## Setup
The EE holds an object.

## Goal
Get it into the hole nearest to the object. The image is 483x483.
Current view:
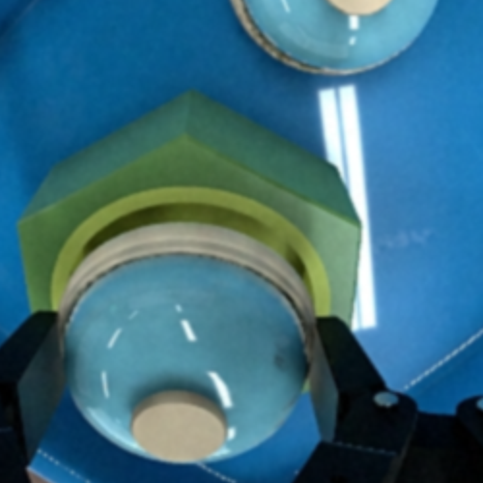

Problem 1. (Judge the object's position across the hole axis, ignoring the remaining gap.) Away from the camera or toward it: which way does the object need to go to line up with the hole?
away
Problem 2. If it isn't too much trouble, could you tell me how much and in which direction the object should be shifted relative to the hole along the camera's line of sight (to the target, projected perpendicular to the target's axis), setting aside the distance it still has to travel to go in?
4.5 mm away from the camera
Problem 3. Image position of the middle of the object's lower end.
(187, 329)
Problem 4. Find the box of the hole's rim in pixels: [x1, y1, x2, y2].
[67, 202, 314, 398]
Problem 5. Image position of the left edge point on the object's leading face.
(62, 314)
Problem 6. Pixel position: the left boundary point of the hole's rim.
(66, 297)
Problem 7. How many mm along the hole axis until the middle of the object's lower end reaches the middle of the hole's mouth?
14.1 mm
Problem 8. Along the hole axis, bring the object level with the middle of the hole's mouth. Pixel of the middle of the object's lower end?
(189, 299)
